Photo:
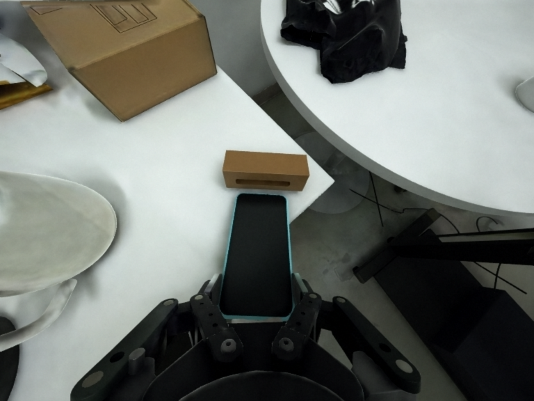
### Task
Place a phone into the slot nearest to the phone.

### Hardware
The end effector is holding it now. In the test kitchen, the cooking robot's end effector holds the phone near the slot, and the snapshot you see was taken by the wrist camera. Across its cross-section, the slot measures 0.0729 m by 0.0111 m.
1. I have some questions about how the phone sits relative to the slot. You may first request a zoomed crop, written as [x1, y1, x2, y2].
[120, 130, 360, 370]
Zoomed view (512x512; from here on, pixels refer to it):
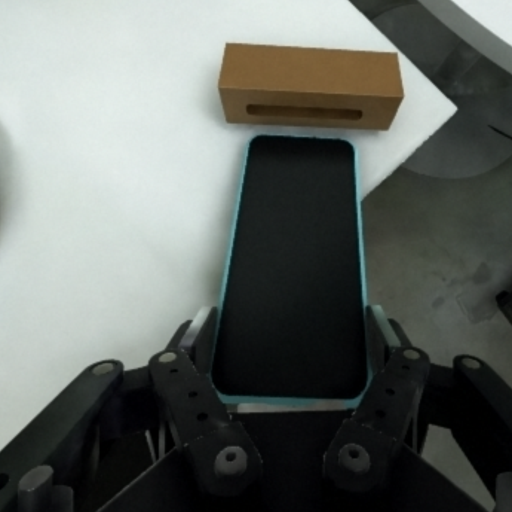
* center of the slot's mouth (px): (304, 112)
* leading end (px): (302, 137)
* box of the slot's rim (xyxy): [245, 104, 361, 120]
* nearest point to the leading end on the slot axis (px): (304, 122)
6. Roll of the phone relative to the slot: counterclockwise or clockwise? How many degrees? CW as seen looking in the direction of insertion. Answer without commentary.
1° counterclockwise
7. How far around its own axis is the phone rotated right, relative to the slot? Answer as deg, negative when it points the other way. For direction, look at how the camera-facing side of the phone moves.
-1
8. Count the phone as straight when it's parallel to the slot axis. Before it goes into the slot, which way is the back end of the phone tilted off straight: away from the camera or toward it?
The back end is tilted 5° toward the camera.
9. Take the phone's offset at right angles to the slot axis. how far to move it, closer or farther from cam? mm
closer, 17.9 mm
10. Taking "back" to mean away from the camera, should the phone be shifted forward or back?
forward
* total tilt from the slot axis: 5°
